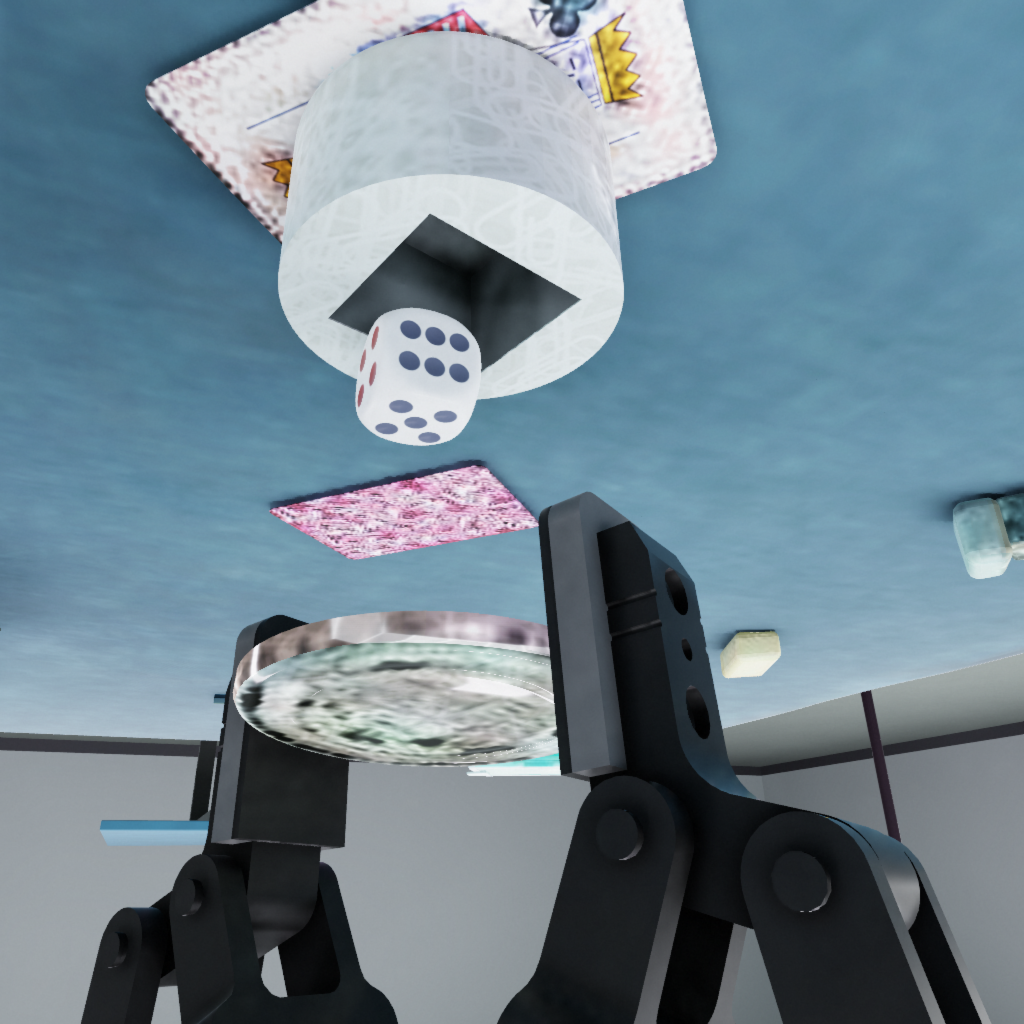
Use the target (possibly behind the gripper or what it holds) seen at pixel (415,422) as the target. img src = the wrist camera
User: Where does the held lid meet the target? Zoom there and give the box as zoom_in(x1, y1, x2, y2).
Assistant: zoom_in(150, 330, 720, 900)
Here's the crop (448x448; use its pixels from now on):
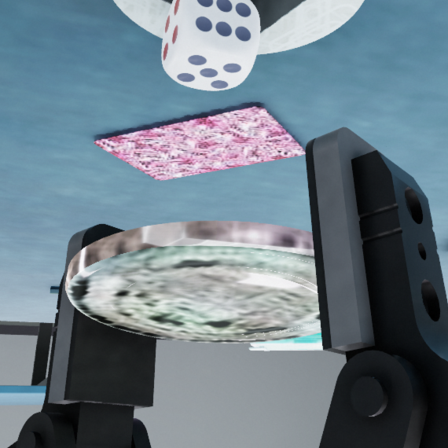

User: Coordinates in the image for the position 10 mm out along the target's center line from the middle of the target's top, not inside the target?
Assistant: x=206, y=114

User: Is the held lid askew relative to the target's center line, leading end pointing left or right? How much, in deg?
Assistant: 1 deg right

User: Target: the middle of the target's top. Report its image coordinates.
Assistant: x=208, y=72

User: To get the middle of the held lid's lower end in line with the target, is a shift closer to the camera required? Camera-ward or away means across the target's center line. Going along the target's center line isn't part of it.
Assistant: yes

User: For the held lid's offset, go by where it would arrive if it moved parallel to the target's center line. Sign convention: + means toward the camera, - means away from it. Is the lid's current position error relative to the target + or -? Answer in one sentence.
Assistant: The error is -.

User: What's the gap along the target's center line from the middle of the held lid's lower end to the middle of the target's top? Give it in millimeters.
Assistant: 43.1 mm

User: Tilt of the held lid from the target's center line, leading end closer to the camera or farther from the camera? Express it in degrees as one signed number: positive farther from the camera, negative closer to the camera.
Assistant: 8

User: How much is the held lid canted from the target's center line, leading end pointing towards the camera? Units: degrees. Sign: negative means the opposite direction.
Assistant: -8

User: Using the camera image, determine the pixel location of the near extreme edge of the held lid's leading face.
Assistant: x=229, y=220

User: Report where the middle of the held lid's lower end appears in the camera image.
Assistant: x=224, y=285

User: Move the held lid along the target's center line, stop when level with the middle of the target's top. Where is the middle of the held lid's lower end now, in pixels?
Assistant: x=228, y=94
